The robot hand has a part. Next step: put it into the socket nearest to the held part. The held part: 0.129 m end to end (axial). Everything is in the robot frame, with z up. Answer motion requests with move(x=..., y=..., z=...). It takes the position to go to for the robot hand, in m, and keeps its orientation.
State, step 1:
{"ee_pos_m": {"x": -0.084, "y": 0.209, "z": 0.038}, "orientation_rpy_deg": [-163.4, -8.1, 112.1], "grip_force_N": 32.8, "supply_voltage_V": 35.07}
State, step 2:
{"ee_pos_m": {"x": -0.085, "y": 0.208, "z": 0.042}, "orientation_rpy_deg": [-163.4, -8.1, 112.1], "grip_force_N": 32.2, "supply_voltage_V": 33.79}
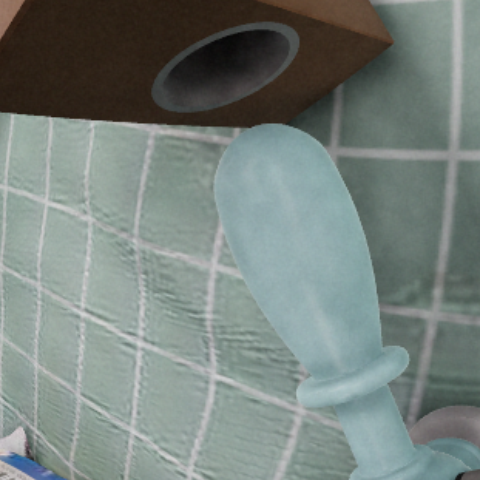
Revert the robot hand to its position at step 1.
move(x=-0.084, y=0.209, z=0.038)
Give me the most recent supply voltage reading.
33.79 V
